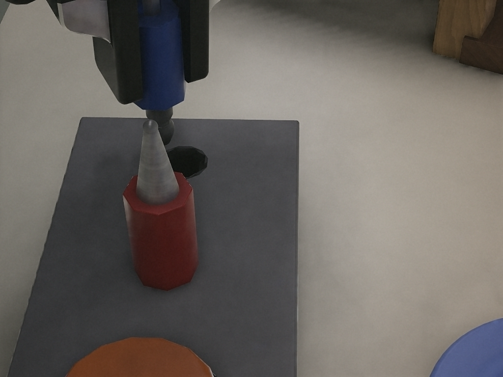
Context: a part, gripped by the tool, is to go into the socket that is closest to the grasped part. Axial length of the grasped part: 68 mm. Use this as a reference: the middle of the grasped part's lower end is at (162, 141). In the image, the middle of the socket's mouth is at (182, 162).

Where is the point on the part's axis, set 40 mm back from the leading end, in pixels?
(151, 29)
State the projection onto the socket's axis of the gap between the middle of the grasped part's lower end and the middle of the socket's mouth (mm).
3 mm
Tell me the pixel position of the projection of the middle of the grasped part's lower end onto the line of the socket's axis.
(182, 154)
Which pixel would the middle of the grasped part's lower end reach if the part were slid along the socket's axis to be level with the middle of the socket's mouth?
(162, 149)
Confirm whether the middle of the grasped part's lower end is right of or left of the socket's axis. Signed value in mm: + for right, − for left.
-6
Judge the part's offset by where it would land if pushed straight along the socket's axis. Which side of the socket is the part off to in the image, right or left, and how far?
Left, 6 mm
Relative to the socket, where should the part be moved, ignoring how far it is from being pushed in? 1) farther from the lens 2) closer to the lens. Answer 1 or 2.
2
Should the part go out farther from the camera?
No
